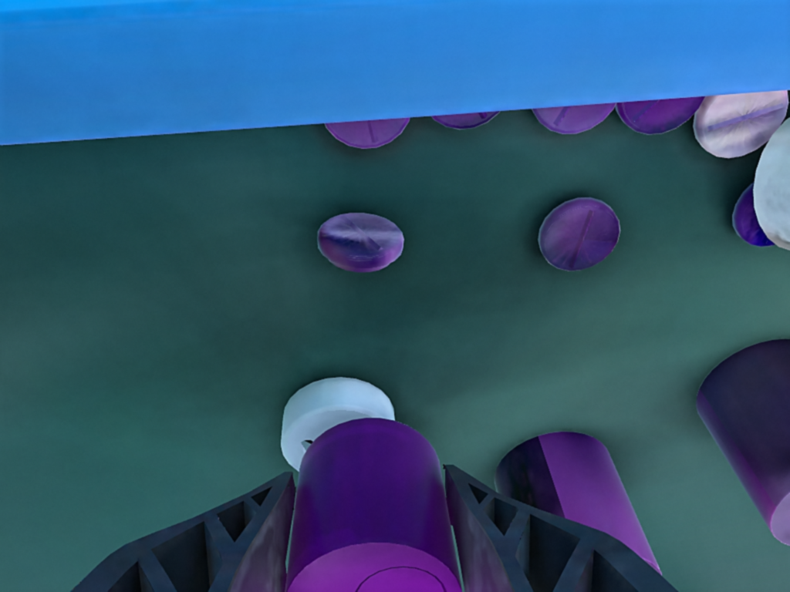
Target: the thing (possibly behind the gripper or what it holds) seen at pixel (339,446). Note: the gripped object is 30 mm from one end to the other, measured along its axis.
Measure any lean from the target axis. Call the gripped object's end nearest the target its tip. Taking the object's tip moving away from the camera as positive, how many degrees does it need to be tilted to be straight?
-11°
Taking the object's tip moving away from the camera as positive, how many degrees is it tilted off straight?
11°
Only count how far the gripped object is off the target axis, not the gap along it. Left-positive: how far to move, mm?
5.8 mm
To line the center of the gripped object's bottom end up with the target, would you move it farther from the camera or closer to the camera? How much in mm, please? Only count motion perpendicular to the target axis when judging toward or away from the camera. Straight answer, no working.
closer, 2.4 mm
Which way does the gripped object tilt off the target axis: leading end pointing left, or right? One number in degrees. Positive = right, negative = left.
1
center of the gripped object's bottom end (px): (370, 474)
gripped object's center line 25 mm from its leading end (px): (373, 581)
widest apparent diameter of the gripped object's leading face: 141 px
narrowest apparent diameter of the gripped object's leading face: 110 px
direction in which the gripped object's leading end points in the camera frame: [-0.05, -0.43, 0.90]
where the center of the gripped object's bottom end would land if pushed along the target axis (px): (368, 453)
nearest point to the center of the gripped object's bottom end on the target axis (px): (339, 468)
